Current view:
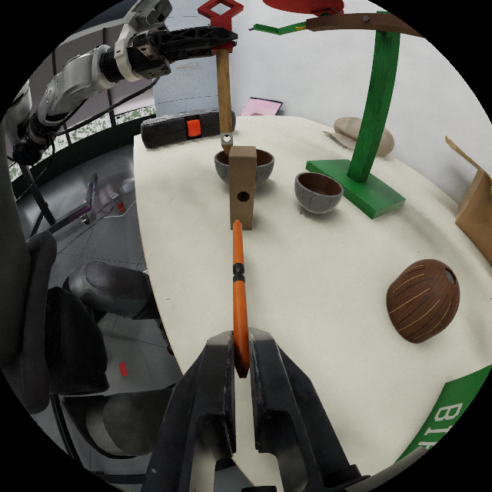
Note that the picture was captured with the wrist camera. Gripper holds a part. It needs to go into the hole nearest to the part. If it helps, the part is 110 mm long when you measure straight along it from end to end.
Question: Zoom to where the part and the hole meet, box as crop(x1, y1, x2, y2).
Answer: crop(190, 170, 290, 270)
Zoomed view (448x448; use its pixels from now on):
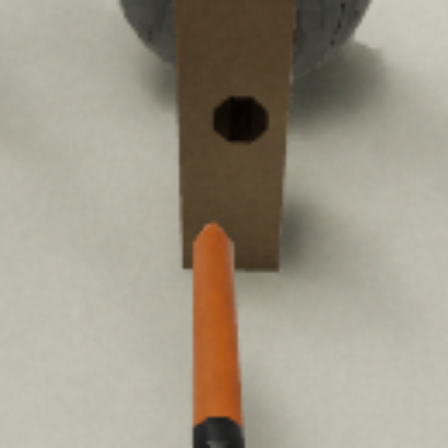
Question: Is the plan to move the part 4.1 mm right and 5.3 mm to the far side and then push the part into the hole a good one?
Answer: Not yet. That move goes the wrong way. Tilt the part's tail end 3° left and 7° to the far side, pivoting on its leading end. Shift the part 4.1 mm right and 5.3 mm to the near side. Then slide it straight in.
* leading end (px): [212, 229]
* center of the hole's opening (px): [240, 120]
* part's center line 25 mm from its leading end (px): [214, 320]
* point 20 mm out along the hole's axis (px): [238, 181]
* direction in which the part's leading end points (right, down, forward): [-0.05, -0.65, 0.76]
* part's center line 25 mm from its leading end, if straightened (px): [205, 335]
